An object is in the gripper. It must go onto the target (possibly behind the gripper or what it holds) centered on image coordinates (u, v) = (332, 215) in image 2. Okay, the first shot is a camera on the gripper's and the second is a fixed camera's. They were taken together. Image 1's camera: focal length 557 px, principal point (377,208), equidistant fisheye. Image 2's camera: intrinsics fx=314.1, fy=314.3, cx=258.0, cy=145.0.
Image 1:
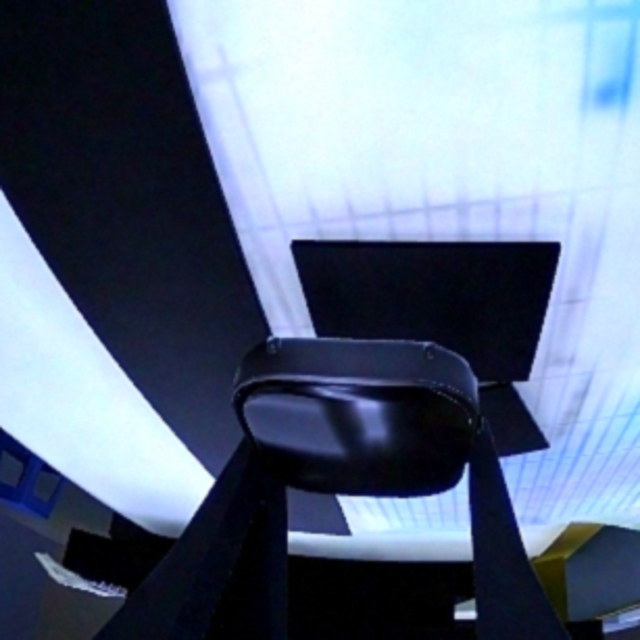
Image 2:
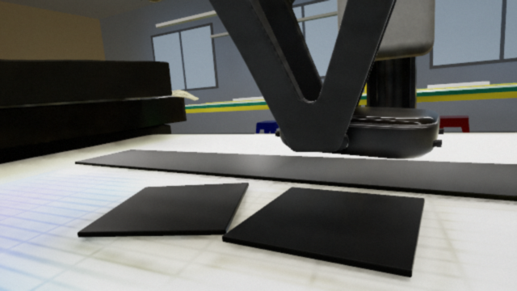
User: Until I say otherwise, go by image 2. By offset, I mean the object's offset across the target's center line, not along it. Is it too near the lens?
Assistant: No

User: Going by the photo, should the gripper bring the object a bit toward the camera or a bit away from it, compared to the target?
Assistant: A bit toward the camera, 10.9 mm.

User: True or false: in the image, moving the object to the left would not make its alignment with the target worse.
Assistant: True

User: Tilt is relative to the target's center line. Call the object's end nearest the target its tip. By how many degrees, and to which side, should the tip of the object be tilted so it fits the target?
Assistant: 2.8° to the right

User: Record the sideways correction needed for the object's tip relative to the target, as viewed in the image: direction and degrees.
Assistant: Right, 2.8°
